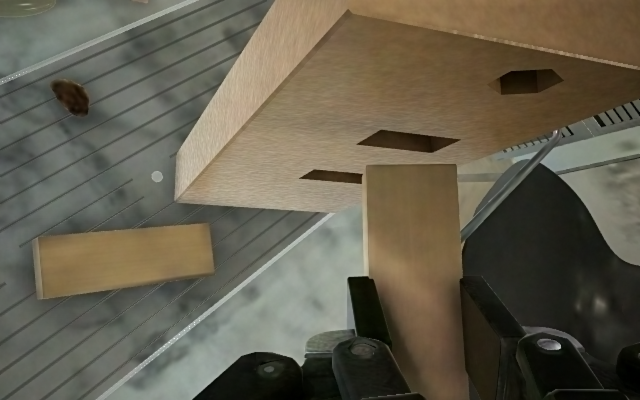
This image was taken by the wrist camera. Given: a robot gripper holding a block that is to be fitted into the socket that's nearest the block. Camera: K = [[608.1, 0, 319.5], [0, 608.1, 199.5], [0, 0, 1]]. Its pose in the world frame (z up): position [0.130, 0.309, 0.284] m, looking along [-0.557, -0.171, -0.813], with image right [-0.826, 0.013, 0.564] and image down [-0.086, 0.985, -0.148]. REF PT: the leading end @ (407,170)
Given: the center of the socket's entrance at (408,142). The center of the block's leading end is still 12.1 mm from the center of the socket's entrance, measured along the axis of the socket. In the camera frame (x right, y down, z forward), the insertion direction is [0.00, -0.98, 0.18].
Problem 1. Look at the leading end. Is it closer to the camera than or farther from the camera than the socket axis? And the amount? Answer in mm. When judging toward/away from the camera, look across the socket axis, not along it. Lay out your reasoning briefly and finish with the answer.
Leading end at (407,170), socket at (408,142)
Gap along the axis ≈ 12.1 mm
Pushed straight in, it lands at (406,129)
Its miss has a component of 12.2 px closer to the camera
Scale that way ≈ 0.93 px/mm
Offset = 12.2 / 0.93 = 13.1 mm
=> Closer, 13.1 mm
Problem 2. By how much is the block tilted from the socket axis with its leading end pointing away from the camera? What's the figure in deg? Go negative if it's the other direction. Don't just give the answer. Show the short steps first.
If it were straight, the block would be seen about 77° from end-on
It's seen about 76° from end-on
Its tail end leans 77 - 76 = 1° closer to the camera, so its leading end points farther from the camera
=> 1
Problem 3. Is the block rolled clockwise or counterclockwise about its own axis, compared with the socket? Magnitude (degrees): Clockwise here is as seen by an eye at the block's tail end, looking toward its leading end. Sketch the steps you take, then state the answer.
Across its leading end, its midline runs from (363,170) to (450,170)
Matched to the socket, that would run from (367,166) to (444,173)
So it's rolled about 20° counterclockwise
=> Counterclockwise, 20 degrees
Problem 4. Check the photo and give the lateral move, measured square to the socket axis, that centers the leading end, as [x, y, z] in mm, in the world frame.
[-9.2, 0.2, -9.4]
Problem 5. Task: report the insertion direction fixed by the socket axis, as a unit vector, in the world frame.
[-0.02, -1.00, 0.00]
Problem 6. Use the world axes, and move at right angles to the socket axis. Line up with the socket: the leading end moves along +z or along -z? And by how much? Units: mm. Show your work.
Move right ≈ 0.4 mm, along [-0.73, 0.01, 0.68]
Move farther from the camera ≈ 13.1 mm, along [-0.68, 0.01, -0.73]
z: 0.4 × 0.68 + 13.1 × -0.73 = -9.3 mm
=> -z, 9.3 mm
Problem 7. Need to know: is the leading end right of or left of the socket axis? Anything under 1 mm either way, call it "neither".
neither
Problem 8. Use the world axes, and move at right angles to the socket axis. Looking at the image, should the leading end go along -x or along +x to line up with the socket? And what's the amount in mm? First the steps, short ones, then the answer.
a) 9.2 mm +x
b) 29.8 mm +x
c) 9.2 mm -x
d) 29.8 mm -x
Move right ≈ 0.4 mm, along [-0.73, 0.01, 0.68]
Move farther from the camera ≈ 13.1 mm, along [-0.68, 0.01, -0.73]
x: 0.4 × -0.73 + 13.1 × -0.68 = -9.2 mm
=> c
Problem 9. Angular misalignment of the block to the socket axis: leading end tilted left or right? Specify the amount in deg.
Left, 1 degree
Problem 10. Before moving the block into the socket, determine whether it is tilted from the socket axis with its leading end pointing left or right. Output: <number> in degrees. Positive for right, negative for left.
-1
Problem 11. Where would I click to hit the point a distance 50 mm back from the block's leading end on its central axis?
(414,348)
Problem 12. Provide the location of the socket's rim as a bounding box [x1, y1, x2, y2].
[355, 129, 461, 153]
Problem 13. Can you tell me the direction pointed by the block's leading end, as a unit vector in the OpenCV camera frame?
[-0.01, -0.98, 0.19]
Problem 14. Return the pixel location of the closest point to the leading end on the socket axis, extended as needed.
(408,179)
